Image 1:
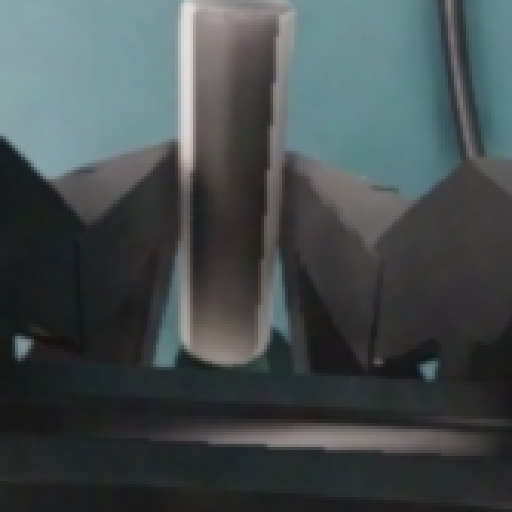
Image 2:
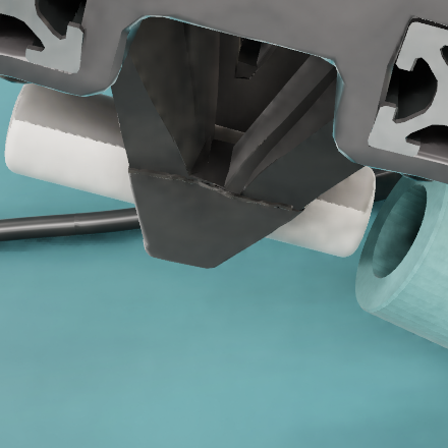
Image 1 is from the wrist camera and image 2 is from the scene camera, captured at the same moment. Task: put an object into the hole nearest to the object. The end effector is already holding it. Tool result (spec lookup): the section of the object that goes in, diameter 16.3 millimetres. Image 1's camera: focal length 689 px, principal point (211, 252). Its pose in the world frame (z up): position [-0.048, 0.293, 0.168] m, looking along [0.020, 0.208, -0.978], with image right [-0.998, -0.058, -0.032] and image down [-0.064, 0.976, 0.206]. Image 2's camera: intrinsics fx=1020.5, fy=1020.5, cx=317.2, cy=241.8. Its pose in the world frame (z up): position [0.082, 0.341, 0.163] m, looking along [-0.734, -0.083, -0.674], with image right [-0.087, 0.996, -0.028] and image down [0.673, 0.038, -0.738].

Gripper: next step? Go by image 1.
Tilt the object's back end 12.9° nearer to the camera, pivoting on its leading end. Then slide it straight in.
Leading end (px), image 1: (224, 340)
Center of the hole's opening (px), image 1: (221, 365)
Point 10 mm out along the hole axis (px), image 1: (223, 330)
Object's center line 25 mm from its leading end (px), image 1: (230, 217)
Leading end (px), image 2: (363, 214)
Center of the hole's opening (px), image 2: (398, 230)
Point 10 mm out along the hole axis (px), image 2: (348, 206)
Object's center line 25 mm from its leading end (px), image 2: (220, 175)
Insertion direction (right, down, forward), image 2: [0.87, 0.41, 0.27]
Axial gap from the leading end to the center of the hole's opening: 6.9 mm
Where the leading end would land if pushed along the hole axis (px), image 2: (397, 230)
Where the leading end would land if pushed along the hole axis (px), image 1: (222, 364)
